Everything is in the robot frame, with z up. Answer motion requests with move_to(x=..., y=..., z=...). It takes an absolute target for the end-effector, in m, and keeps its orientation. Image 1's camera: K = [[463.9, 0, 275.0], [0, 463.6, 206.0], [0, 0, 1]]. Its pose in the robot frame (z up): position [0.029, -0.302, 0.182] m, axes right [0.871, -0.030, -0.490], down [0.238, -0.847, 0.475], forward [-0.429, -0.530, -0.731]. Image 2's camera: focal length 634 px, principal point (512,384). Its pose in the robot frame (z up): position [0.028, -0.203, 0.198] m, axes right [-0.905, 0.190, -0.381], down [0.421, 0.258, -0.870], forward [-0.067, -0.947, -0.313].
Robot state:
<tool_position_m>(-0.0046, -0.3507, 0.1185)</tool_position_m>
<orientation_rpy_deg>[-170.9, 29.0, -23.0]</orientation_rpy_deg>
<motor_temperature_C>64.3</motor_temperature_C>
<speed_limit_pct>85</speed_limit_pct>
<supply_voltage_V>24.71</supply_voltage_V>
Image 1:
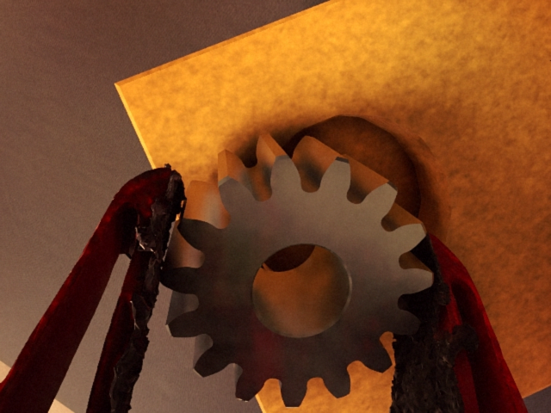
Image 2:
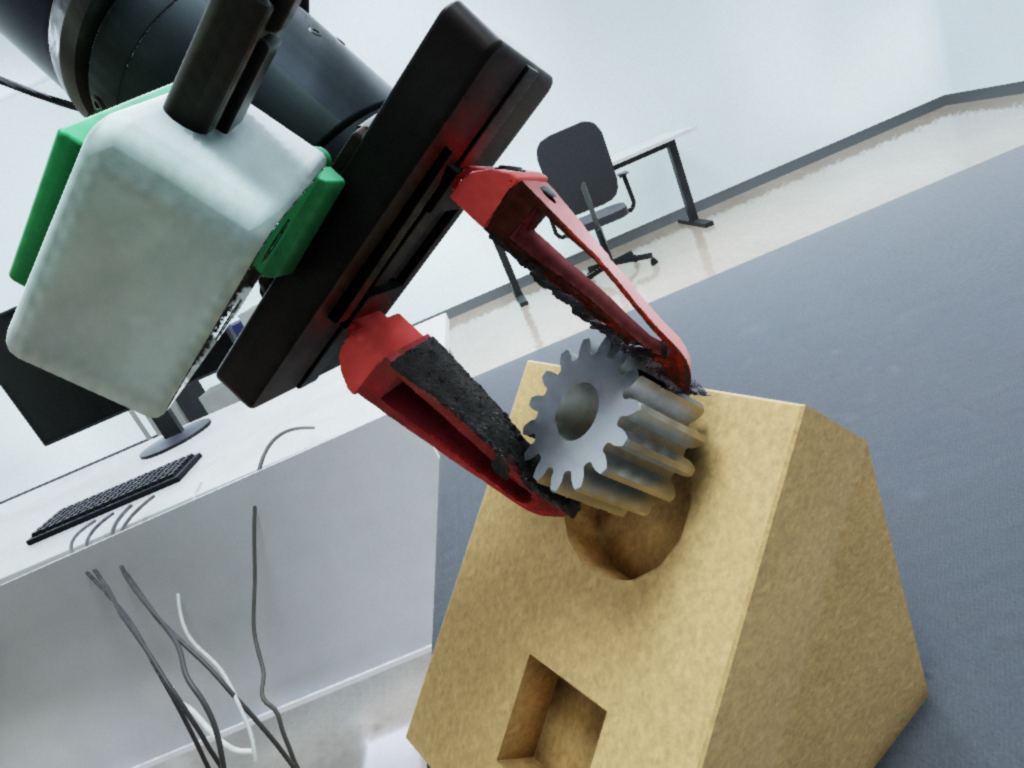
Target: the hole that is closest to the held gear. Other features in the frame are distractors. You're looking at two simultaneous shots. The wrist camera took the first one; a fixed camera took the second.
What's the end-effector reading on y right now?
-0.3507
